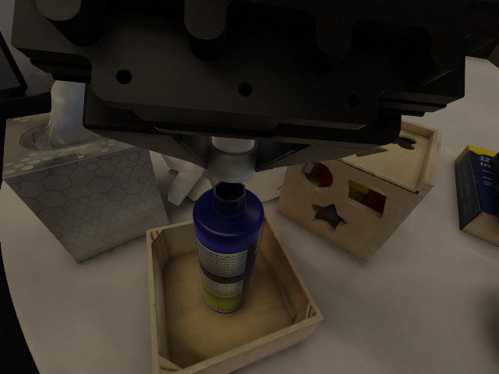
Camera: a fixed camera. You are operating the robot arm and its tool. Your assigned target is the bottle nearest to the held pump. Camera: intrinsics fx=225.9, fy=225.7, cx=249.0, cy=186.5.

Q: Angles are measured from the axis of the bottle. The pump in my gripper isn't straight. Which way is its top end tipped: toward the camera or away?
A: Away from the camera.
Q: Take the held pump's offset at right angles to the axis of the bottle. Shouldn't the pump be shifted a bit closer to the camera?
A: No
